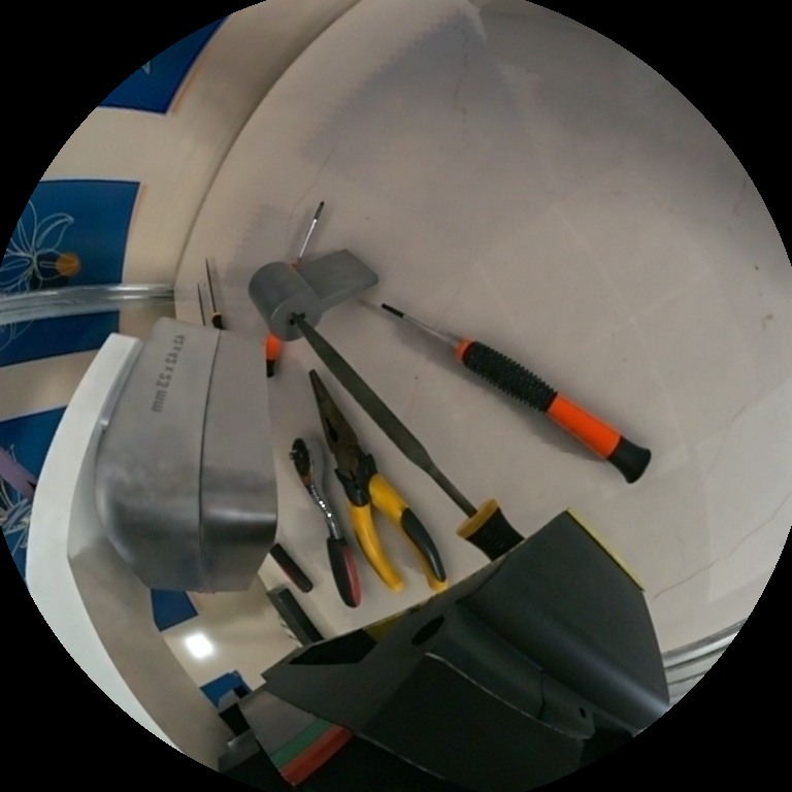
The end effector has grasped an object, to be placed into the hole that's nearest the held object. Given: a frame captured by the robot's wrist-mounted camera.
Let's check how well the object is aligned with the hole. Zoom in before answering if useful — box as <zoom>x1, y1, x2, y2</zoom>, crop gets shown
<zoom>240, 260, 350, 370</zoom>
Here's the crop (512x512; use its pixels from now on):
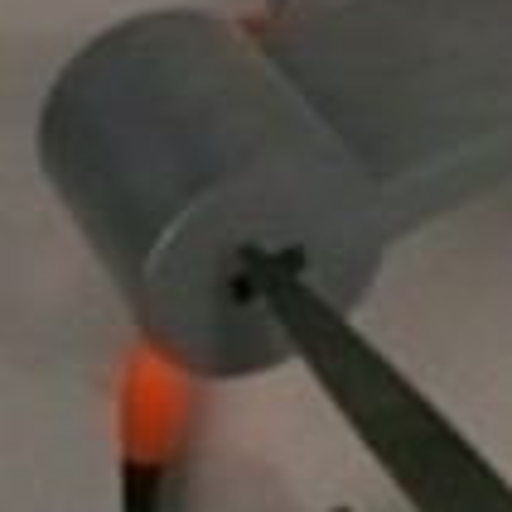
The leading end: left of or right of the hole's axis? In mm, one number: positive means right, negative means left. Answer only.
-0.5
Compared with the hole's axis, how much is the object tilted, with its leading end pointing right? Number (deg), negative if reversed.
-3
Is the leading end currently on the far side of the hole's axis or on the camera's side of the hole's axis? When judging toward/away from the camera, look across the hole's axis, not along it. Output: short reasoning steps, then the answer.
Leading end at [243, 248], hole at [268, 273]
Gap along the axis ≈ 4.0 mm
Pushed straight in, it lands at [228, 226]
Its miss has a component of 62.2 px towards the camera
Scale that way ≈ 6.38 px/mm
Offset = 62.2 / 6.38 = 9.7 mm
Answer: camera's side
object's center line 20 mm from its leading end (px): [343, 362]
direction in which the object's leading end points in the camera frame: [-0.65, -0.69, 0.31]
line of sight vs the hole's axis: 47°
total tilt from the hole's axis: 3°
